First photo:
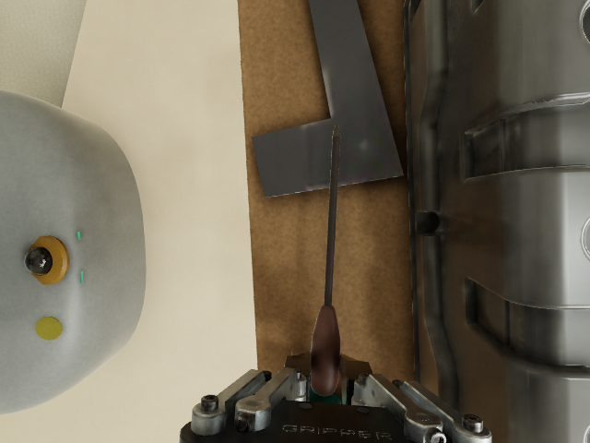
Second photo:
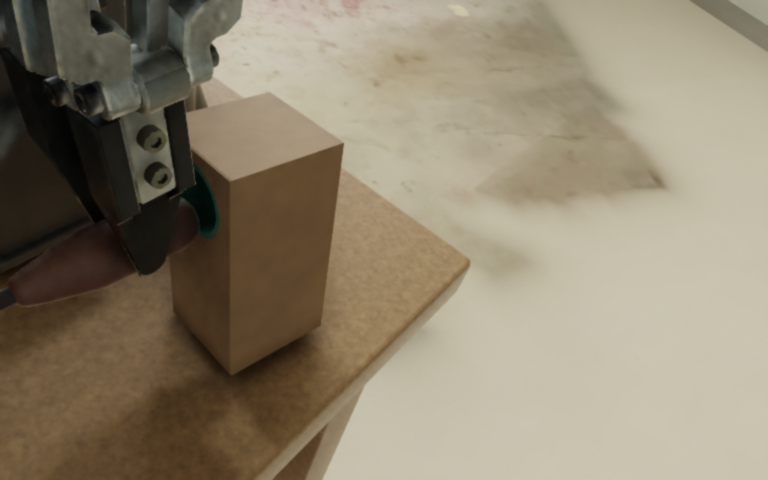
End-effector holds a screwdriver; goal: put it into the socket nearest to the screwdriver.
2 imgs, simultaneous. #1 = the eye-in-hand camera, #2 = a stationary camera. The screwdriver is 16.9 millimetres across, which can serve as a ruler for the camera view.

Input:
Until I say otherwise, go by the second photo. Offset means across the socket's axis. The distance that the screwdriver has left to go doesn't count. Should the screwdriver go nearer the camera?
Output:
Yes

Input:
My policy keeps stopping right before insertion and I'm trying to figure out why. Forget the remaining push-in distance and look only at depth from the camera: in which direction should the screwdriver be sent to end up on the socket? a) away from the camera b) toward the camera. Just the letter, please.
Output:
b

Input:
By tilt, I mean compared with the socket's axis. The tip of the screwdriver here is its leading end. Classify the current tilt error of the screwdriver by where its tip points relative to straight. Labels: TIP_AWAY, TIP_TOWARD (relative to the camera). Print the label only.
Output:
TIP_AWAY

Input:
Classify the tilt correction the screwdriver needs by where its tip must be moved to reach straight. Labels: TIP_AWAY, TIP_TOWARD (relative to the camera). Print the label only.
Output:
TIP_TOWARD

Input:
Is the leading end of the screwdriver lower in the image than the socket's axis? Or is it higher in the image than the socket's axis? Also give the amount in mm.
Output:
lower, 4.0 mm

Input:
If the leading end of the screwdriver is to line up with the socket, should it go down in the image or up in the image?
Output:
up

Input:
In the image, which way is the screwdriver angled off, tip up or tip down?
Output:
Tip up

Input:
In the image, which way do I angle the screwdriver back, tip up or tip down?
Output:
Tip down
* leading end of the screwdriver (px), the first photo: (323, 391)
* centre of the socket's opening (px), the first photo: (322, 399)
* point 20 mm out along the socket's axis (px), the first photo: (326, 366)
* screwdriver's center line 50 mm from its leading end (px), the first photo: (327, 308)
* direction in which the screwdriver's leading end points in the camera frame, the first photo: [-0.05, 1.00, 0.05]
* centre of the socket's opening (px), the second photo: (195, 198)
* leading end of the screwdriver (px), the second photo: (189, 215)
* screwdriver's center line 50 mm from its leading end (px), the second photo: (19, 291)
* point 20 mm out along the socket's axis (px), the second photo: (130, 221)
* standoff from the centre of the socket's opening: 1.5 mm
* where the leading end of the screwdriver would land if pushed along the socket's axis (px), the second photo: (194, 213)
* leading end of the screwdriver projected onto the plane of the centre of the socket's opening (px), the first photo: (322, 394)
